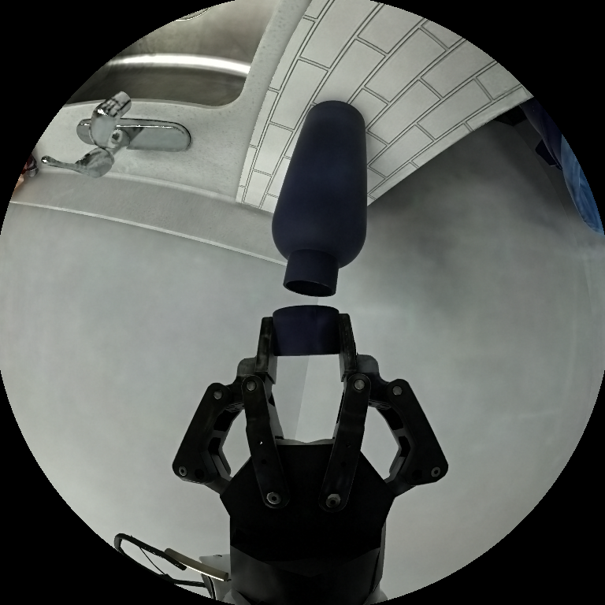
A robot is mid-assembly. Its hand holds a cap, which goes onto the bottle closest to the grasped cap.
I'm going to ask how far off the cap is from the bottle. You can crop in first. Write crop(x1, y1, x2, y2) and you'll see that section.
crop(250, 260, 380, 390)
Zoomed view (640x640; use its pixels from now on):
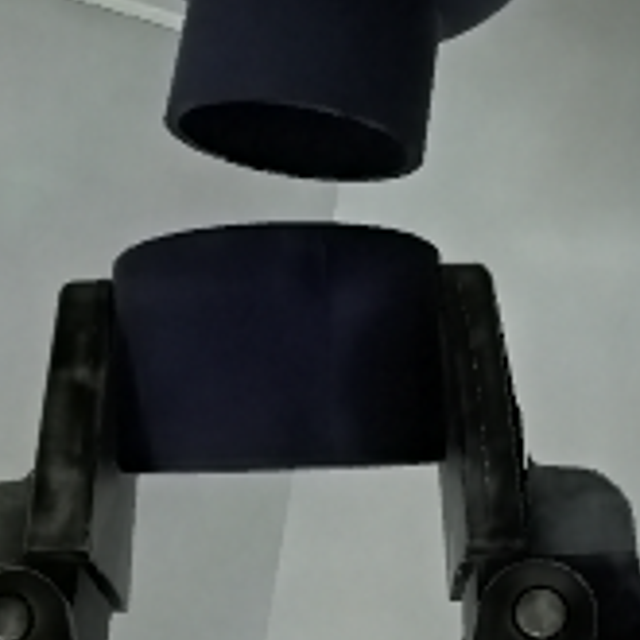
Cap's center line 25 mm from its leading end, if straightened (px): (244, 450)
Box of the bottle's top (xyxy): [163, 96, 423, 182]
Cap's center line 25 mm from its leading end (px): (282, 452)
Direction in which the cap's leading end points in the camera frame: [-0.03, -0.97, 0.26]
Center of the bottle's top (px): (292, 143)
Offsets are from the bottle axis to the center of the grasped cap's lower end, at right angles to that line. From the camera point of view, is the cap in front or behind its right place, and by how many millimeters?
In front, 5.4 mm
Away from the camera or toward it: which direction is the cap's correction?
Away from the camera.
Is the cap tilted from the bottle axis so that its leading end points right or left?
Left
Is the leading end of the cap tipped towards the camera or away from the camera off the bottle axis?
Away
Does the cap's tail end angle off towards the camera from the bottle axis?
Yes
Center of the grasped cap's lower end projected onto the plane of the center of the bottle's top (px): (296, 132)
